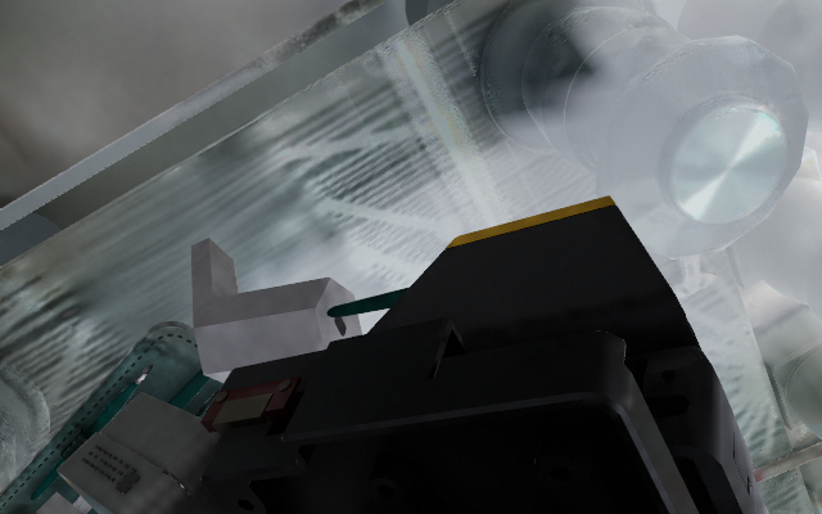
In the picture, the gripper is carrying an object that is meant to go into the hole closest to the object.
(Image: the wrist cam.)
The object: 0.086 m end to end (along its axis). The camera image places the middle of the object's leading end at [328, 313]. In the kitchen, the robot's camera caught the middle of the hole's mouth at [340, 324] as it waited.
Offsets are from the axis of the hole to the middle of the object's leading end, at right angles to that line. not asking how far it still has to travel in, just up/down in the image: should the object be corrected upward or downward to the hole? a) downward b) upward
a

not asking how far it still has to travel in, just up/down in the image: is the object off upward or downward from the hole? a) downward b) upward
b

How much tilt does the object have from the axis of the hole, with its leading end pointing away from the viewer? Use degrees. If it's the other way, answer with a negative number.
9

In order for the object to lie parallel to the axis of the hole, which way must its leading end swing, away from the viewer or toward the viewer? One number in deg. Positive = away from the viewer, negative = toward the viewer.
-9

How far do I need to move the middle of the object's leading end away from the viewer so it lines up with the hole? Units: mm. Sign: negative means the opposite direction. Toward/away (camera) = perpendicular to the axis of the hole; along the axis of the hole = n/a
7.4

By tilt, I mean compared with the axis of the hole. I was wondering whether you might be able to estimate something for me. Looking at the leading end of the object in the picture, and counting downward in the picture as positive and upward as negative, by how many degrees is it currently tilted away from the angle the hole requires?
+2°

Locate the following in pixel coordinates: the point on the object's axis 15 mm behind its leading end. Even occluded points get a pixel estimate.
[371, 304]

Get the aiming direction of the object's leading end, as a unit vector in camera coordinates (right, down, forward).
[-0.82, 0.21, 0.53]

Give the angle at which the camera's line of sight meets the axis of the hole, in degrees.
61

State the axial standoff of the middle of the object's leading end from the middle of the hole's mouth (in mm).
1.0

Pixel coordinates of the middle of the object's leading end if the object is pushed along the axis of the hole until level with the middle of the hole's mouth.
[325, 314]

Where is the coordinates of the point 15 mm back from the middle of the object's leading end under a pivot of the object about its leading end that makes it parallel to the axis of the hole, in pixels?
[376, 305]

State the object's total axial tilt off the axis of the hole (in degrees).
9
